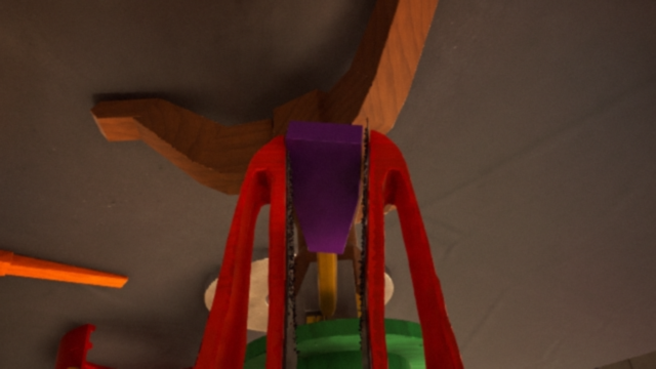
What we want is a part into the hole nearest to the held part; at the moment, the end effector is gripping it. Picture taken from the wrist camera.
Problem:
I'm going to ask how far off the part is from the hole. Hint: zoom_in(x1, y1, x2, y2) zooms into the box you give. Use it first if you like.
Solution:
zoom_in(260, 240, 370, 350)
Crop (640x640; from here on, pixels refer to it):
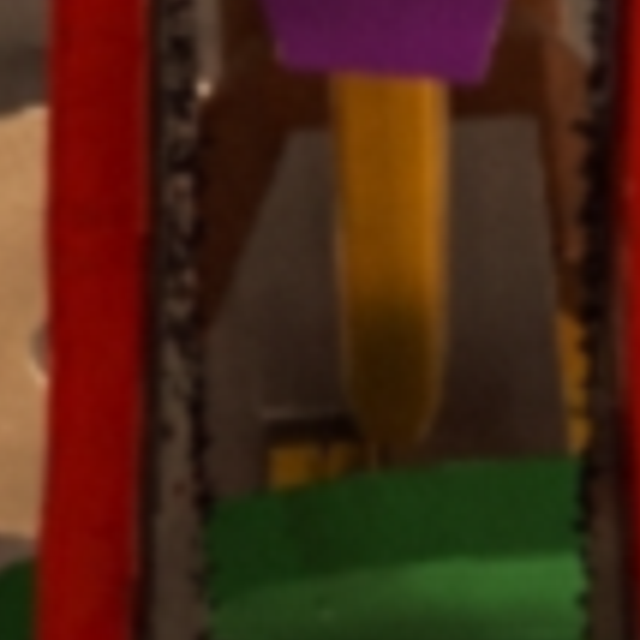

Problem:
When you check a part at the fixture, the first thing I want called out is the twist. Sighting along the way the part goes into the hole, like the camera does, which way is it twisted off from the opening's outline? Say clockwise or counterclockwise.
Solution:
clockwise

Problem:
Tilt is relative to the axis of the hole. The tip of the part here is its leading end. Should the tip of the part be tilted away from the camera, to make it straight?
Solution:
Yes

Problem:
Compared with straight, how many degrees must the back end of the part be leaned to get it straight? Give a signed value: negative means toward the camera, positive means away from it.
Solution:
-8°

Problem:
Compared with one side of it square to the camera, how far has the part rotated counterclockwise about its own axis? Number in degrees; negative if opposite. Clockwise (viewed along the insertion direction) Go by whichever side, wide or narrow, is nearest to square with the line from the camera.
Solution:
-8

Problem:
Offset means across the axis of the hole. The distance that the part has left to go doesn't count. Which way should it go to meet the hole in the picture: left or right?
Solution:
Left

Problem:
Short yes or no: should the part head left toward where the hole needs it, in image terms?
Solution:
Yes

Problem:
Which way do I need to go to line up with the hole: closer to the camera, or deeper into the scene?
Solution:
Closer to the camera.

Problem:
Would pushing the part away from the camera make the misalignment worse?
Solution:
Yes

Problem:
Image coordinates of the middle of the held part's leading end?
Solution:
[395, 410]

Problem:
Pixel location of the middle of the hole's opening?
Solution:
[322, 464]

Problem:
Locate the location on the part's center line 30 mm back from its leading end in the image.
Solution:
[389, 77]

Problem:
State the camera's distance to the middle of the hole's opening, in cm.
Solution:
17.9 cm

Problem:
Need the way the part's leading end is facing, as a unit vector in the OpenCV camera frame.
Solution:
[0.01, 0.68, 0.74]

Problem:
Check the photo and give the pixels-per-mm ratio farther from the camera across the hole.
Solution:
18.0

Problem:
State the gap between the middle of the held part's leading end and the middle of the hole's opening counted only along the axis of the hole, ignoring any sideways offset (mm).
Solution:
2 mm

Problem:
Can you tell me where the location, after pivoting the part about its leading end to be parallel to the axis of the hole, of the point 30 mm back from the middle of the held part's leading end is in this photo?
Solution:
[400, 153]

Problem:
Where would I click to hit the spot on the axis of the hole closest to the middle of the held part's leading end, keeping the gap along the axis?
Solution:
[322, 446]
